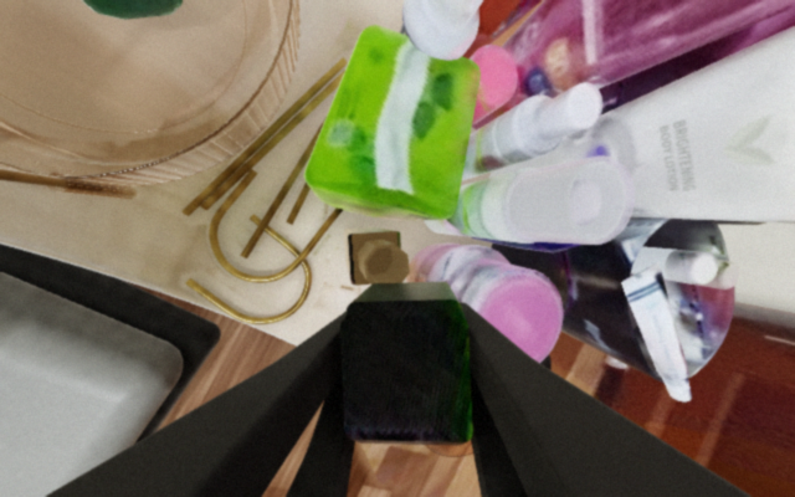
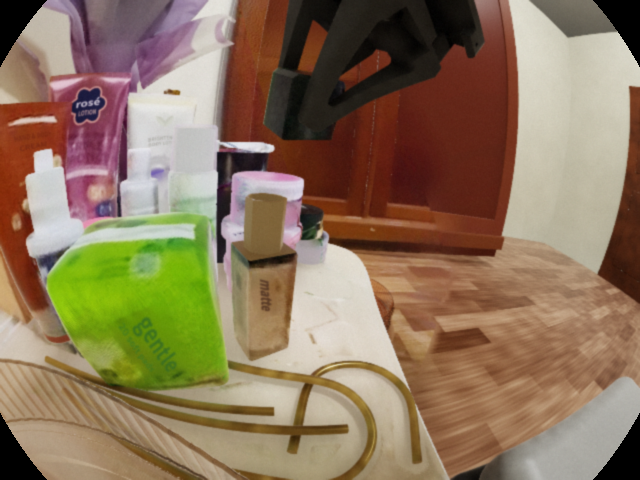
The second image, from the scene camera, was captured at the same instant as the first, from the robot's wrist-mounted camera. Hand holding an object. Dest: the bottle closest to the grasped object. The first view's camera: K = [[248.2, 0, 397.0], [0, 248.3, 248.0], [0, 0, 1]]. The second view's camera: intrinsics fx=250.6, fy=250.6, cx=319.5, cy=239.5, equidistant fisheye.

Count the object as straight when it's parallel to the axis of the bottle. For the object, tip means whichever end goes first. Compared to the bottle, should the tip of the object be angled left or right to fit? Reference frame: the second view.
Right.
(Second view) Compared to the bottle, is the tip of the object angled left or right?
Left.
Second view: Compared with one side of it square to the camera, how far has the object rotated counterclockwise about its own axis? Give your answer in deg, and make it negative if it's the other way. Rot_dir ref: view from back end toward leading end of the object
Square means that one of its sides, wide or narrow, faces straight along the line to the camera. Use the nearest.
+33
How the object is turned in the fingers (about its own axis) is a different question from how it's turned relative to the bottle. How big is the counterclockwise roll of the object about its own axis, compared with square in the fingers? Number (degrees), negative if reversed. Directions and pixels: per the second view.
-1
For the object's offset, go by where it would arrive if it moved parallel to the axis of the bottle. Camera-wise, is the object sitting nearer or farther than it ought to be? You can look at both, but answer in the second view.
farther
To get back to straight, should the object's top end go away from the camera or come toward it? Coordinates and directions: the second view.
Away
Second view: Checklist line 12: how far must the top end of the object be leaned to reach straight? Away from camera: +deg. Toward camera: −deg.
21°
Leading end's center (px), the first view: (410, 327)
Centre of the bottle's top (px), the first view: (387, 267)
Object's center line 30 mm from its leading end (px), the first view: (405, 371)
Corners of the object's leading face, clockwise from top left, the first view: (368, 283), (449, 281), (453, 373), (372, 373)
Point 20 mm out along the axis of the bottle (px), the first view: (398, 275)
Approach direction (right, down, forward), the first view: [-0.26, -0.11, 0.96]
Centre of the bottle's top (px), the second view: (266, 197)
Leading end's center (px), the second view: (297, 131)
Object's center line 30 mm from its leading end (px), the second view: (309, 79)
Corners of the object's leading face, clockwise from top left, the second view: (262, 123), (307, 124), (333, 140), (283, 140)
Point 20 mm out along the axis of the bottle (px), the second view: (269, 161)
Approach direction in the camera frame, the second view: [-0.14, 0.93, 0.35]
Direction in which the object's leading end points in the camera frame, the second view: [-0.24, 0.73, 0.64]
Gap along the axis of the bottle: 38 mm
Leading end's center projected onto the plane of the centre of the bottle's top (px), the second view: (289, 196)
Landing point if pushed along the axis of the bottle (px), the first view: (386, 295)
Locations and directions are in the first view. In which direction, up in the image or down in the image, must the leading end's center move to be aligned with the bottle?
Up
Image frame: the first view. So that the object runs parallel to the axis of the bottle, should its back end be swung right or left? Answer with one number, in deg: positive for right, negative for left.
+20
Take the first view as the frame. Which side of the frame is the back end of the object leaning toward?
Left
